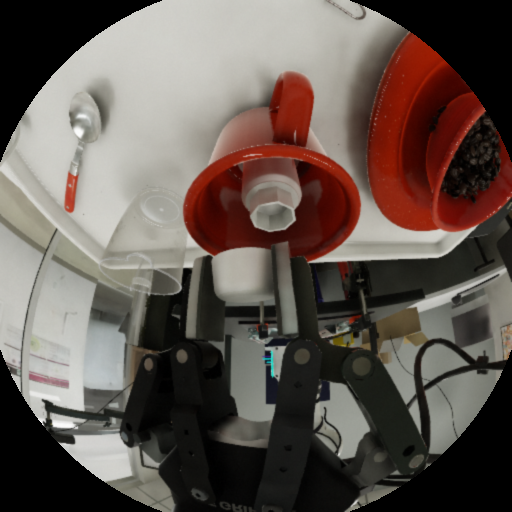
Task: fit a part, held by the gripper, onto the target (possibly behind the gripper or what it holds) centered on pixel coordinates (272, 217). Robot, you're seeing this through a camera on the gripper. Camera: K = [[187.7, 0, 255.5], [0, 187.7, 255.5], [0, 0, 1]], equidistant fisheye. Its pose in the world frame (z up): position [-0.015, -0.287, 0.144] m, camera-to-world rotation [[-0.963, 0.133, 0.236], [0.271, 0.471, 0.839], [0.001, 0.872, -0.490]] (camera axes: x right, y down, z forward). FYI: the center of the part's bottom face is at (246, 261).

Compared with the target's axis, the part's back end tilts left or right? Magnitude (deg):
Right, 4°

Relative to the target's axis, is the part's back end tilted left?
No

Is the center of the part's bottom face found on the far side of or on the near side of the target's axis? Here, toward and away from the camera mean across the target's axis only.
Near side

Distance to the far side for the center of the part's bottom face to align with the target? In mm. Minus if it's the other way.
4

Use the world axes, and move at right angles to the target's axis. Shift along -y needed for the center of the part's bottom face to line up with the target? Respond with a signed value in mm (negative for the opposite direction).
-7

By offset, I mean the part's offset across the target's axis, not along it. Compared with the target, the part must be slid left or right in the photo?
Right

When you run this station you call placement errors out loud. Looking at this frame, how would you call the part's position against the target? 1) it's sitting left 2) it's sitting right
1

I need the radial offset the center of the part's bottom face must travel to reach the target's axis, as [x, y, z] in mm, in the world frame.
[-12.5, 6.7, 0.0]

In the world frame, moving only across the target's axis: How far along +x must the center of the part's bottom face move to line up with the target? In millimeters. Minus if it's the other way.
-12

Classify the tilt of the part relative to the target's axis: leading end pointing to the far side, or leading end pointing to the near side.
Near side
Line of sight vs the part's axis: 70°
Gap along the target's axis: 29 mm
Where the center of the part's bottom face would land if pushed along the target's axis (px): (247, 214)
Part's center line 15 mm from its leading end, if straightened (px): (245, 293)
